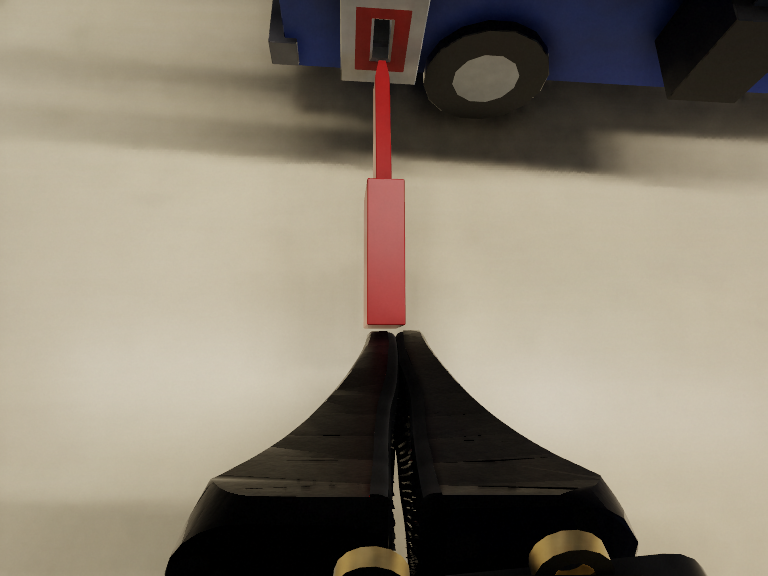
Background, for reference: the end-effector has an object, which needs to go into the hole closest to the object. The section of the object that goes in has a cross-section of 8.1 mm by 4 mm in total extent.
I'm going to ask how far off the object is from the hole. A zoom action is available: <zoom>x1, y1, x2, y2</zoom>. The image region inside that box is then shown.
<zoom>290, 0, 470, 180</zoom>
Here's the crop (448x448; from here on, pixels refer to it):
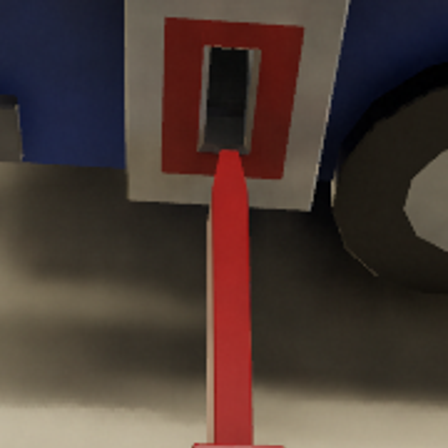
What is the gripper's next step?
Tilt the object's tail end 11 degrees to the near side, pivoting on its leading end. Move the object 5.4 mm to the near side. Then push it straight in.
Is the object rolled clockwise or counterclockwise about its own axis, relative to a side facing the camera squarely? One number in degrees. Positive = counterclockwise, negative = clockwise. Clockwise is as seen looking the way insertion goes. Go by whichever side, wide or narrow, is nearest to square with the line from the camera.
-5
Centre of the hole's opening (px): (227, 103)
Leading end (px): (227, 164)
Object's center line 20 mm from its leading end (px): (227, 336)
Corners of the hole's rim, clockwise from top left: (208, 50), (257, 54), (245, 150), (201, 147)
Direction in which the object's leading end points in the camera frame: [0.00, -0.99, 0.13]
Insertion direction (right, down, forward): [0.01, -0.95, 0.32]
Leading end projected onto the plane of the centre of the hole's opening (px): (227, 141)
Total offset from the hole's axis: 5.4 mm
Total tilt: 11 degrees
